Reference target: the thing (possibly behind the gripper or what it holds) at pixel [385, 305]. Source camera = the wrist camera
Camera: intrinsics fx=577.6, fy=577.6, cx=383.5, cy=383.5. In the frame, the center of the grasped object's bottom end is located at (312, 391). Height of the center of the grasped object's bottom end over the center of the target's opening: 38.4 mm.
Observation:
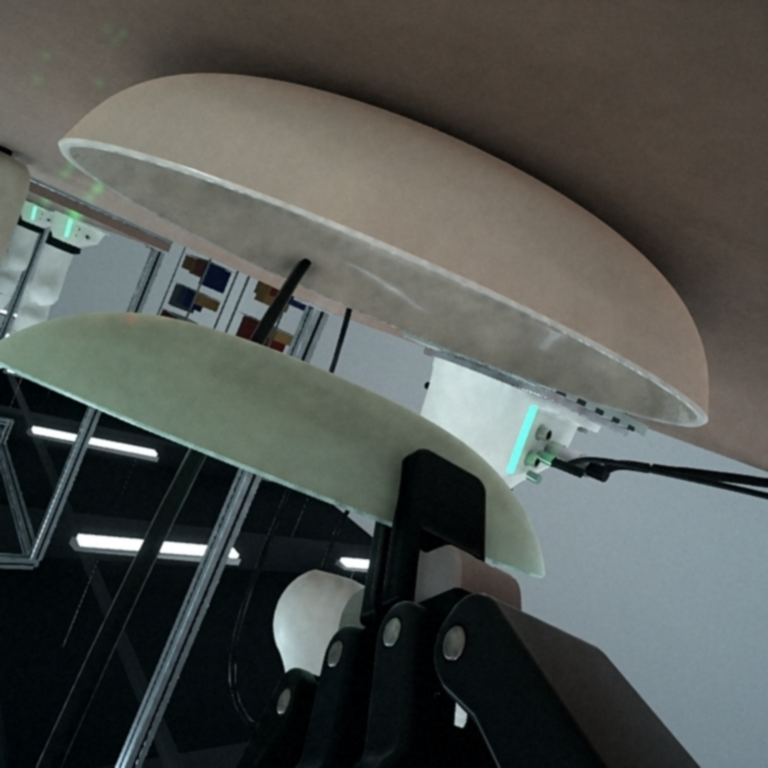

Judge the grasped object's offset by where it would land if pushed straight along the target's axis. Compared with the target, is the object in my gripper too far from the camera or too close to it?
It's too far from the camera.

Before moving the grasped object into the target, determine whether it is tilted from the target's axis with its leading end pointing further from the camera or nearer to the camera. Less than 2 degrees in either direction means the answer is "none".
further

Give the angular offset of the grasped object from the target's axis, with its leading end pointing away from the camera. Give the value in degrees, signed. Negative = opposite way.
12

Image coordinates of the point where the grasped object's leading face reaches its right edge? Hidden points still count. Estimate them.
(471, 457)

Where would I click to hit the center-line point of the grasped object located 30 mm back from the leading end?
(281, 465)

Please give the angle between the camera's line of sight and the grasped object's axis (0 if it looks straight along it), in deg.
84 degrees

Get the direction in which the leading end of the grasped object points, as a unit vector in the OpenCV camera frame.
[0.37, -0.91, 0.17]

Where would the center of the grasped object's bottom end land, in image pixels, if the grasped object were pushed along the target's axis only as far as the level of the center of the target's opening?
(351, 298)

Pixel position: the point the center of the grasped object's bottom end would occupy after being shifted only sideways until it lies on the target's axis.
(340, 412)

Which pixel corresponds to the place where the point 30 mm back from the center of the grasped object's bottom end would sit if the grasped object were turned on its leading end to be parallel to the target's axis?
(282, 463)
